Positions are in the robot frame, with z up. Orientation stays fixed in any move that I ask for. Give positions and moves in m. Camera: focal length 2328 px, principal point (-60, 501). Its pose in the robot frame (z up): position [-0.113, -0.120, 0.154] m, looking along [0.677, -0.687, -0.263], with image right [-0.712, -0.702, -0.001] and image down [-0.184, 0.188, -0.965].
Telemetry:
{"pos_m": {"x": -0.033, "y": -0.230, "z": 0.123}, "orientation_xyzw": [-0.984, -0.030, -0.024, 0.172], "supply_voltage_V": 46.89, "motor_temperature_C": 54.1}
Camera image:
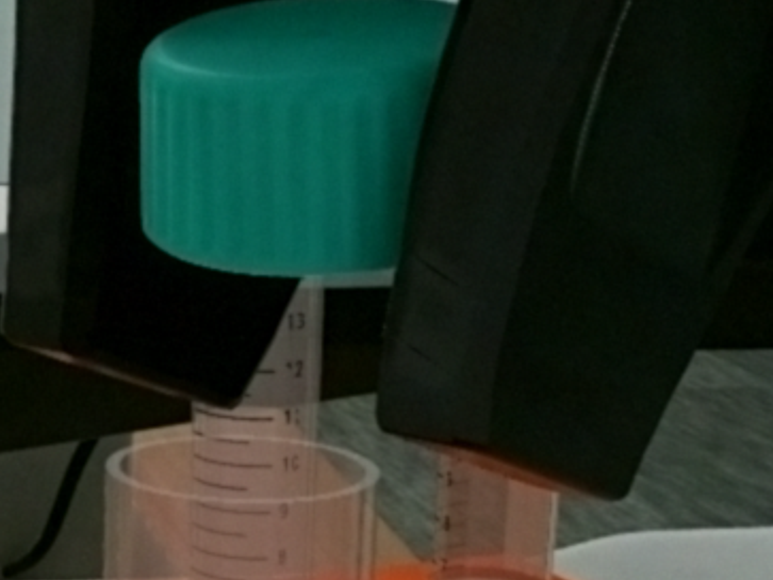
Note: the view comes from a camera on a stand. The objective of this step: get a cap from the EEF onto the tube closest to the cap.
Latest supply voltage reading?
46.89 V
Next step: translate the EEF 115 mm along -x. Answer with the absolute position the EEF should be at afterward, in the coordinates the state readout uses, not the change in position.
{"x": -0.148, "y": -0.230, "z": 0.123}
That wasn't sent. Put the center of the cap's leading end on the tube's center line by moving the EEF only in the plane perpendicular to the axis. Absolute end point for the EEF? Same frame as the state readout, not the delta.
{"x": -0.027, "y": -0.231, "z": 0.123}
